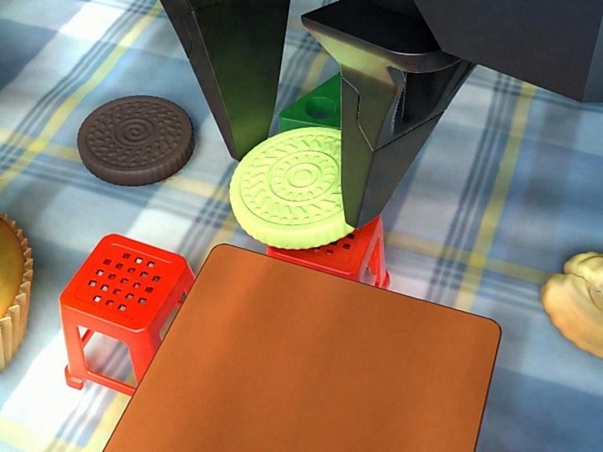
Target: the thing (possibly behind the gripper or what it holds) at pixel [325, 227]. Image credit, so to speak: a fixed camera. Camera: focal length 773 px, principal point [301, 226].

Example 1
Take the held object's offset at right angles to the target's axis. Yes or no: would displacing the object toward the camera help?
Yes
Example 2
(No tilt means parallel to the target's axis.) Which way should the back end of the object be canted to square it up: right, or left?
It should be canted right.
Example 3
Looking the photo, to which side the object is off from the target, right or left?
Left
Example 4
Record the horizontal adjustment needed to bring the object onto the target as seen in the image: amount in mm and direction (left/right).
5.9 mm right
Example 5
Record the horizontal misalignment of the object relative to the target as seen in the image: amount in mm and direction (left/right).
5.9 mm left
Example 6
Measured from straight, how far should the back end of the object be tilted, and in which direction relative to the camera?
2.5°, toward the camera
